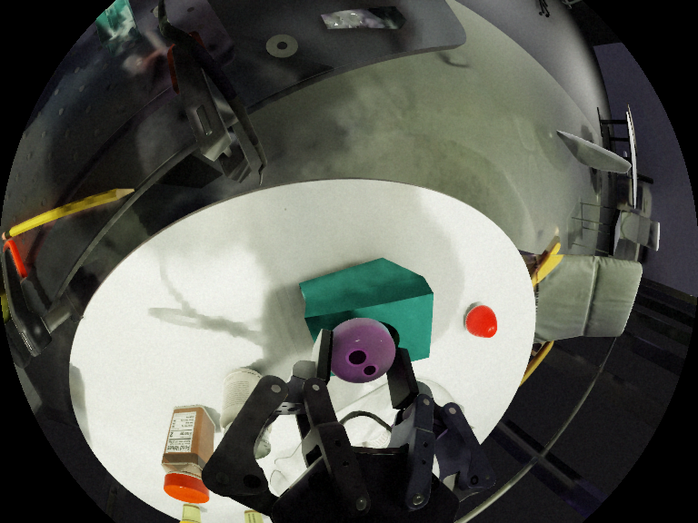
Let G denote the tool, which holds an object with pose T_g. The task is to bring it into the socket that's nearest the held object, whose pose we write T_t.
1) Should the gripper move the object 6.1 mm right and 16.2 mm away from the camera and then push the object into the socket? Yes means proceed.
No. Swing the object's tail end 4° left and 14° away from the camera, pivoting on its leading end. Then make that move, and guide it straight in.
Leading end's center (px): (358, 346)
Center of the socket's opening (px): (366, 345)
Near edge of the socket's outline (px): (363, 321)
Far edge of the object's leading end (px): (362, 370)
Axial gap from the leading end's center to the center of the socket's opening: 13.7 mm
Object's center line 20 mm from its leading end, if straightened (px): (361, 369)
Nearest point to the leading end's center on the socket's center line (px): (369, 358)
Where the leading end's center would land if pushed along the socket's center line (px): (356, 331)
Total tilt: 14°
